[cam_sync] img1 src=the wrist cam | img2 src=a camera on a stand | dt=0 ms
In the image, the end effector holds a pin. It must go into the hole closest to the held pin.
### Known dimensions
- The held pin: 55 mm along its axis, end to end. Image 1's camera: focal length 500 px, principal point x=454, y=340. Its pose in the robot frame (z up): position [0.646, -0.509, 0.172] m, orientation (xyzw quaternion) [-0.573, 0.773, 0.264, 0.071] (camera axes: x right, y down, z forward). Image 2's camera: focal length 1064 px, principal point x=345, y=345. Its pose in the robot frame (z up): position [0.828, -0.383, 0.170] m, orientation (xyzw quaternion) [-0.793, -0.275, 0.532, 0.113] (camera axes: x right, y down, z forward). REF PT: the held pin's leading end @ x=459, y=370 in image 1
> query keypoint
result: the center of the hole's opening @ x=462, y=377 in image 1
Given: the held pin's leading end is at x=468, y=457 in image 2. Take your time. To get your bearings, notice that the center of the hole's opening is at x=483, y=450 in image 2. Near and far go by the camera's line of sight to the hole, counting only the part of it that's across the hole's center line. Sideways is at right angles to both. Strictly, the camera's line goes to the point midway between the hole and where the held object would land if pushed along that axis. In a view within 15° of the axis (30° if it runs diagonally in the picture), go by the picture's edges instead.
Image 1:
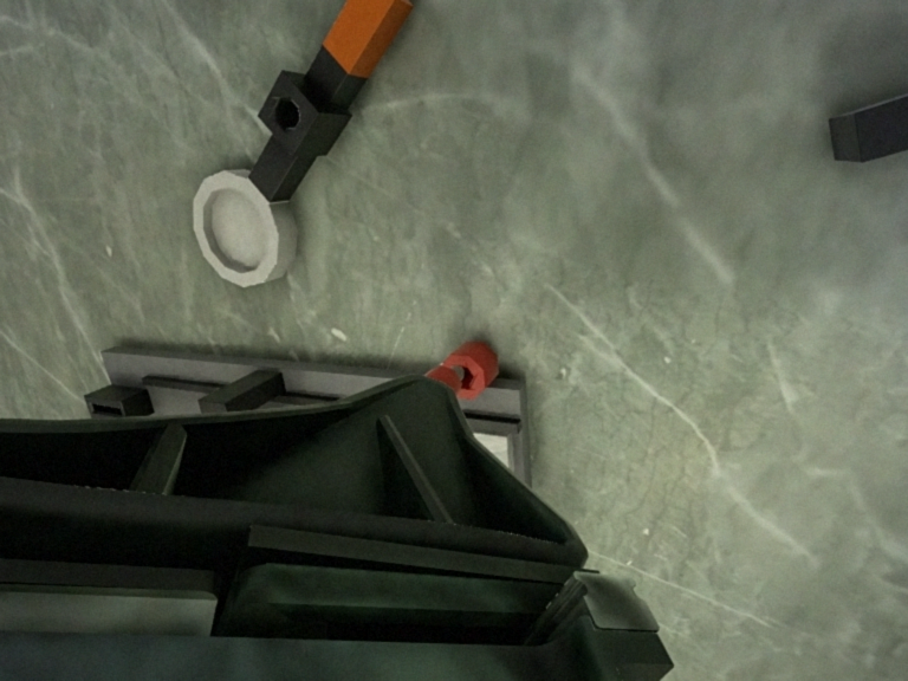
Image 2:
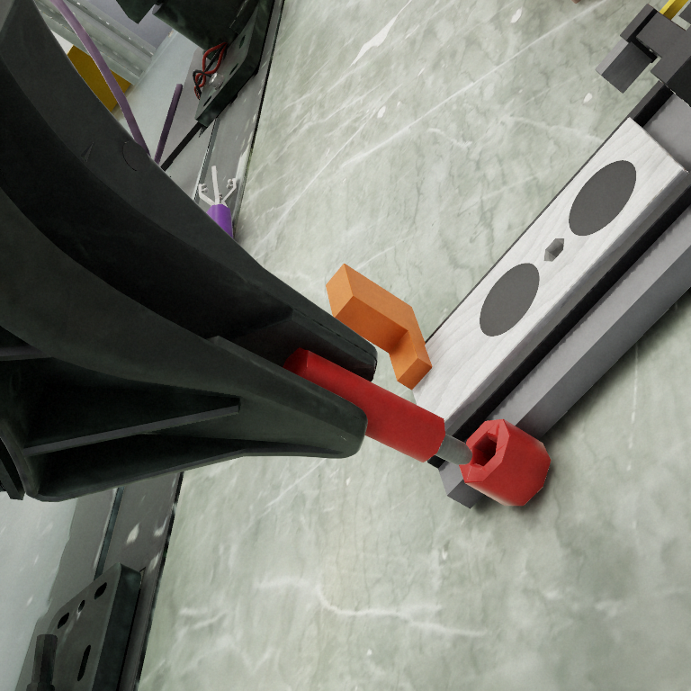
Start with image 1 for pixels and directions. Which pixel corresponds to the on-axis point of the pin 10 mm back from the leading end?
x=448, y=380
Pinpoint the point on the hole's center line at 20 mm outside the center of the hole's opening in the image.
x=438, y=400
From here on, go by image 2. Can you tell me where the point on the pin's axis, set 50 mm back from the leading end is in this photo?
x=309, y=380
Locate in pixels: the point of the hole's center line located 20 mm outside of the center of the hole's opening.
x=425, y=416
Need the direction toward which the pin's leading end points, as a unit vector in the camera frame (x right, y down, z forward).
[0.79, 0.41, 0.45]
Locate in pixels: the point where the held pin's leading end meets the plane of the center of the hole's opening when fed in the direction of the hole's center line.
x=483, y=466
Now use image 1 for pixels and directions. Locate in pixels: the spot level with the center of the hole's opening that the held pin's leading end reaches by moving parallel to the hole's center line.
x=465, y=365
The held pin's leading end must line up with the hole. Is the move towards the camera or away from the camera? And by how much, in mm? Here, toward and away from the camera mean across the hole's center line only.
away, 4.6 mm
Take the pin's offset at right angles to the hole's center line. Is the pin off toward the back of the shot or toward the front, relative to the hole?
Toward the front
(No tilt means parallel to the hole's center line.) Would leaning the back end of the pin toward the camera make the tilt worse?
Yes
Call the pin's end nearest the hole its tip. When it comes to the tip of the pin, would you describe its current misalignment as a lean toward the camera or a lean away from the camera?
Away
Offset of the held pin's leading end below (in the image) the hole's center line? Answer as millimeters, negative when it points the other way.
-2.4
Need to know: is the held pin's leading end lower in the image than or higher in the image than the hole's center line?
higher
